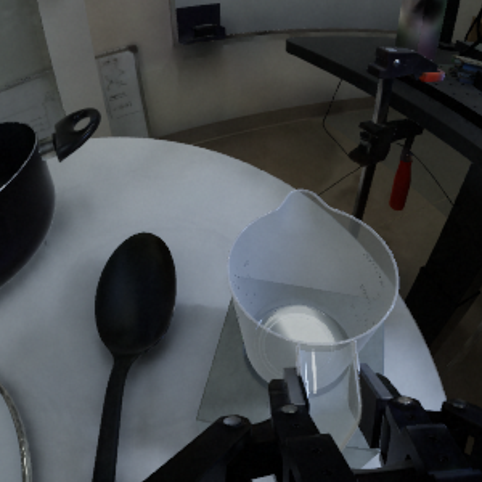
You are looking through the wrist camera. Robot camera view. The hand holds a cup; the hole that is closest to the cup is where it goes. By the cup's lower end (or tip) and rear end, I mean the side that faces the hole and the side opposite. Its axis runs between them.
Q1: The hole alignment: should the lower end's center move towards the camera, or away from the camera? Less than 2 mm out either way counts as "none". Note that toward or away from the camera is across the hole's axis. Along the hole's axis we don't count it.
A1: Away
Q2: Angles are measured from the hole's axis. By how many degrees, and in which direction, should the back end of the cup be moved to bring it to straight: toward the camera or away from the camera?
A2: 5.2°, away from the camera
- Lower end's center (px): (297, 346)
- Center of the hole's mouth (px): (297, 348)
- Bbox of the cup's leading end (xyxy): [250, 306, 344, 390]
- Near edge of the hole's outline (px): (286, 397)
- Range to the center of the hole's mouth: 26.1 cm
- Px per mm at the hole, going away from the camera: 1.3
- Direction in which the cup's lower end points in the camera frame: [0.03, 0.51, 0.86]
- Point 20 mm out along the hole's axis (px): (301, 331)
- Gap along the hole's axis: 8 mm
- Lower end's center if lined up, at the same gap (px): (299, 341)
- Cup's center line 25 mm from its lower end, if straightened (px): (302, 324)
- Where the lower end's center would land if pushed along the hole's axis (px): (296, 352)
